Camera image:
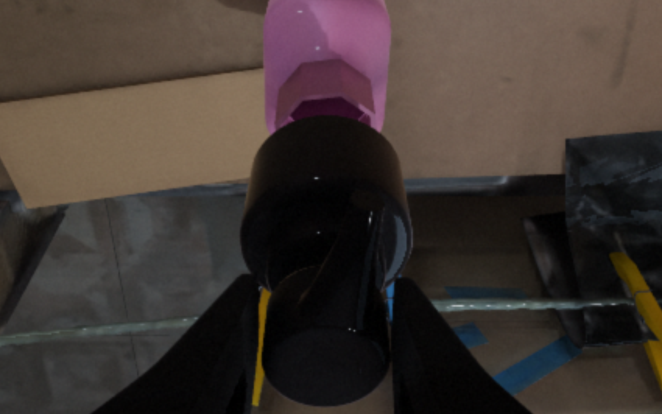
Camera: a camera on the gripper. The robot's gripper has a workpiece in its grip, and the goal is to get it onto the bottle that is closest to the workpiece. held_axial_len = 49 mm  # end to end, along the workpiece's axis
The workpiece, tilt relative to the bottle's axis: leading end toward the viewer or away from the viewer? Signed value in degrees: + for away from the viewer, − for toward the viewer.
1

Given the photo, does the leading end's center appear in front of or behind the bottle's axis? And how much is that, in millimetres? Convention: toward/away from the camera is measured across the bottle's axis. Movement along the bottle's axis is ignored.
in front, 6.5 mm

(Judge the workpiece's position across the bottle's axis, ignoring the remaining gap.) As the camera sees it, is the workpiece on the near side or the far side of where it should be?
the near side

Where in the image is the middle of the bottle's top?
(327,136)

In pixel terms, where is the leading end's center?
(326,179)

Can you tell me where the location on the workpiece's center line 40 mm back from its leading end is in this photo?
(326,321)

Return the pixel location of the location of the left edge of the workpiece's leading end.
(250,180)

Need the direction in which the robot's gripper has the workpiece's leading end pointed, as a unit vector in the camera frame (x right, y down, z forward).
[-0.02, -0.42, 0.91]

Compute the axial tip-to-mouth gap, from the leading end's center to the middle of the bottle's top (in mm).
26.6 mm

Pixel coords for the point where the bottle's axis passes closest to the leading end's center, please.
(327,201)

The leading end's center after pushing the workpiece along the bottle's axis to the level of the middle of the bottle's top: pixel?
(325,117)

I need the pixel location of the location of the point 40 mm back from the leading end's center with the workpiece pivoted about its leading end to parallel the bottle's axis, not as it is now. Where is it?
(328,325)
